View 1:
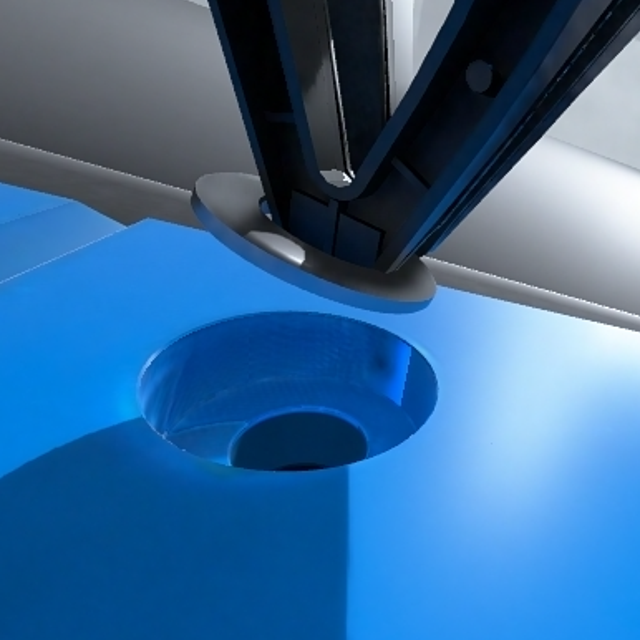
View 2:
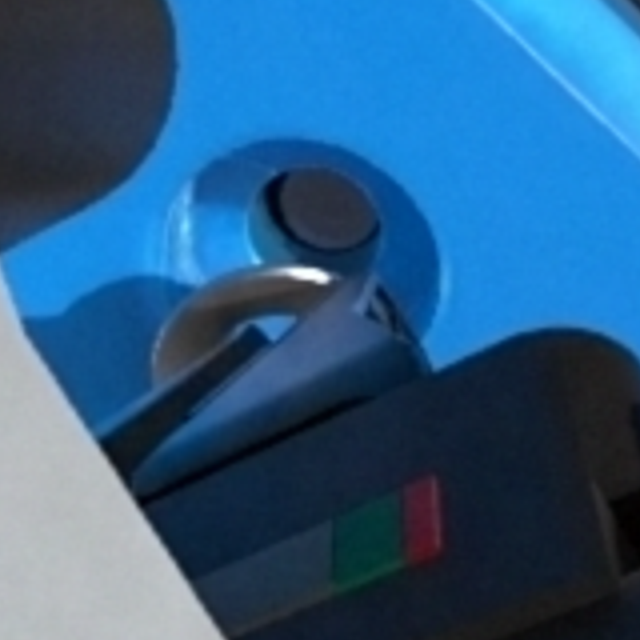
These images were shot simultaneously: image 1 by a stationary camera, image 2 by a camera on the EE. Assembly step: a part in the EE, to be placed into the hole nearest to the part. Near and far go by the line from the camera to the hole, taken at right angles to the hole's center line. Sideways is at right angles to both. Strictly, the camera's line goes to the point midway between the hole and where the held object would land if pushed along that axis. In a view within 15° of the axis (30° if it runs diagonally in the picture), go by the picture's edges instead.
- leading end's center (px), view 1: [327, 250]
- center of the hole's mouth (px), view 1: [308, 374]
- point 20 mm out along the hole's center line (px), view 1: [317, 257]
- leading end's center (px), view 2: [272, 363]
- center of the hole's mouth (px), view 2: [297, 274]
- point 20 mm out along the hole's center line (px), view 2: [272, 341]
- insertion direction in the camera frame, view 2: [0.10, -0.47, 0.88]
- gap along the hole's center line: 0.0218 m
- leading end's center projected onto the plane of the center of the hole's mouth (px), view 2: [299, 287]
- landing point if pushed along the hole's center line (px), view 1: [316, 381]
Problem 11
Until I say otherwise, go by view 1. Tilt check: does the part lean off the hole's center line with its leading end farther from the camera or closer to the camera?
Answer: closer
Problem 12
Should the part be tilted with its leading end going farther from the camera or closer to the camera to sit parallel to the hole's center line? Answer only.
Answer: farther
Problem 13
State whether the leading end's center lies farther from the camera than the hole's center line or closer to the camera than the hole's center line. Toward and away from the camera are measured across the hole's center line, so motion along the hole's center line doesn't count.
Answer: closer
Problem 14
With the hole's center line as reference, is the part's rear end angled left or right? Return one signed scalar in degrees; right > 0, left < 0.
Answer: 17
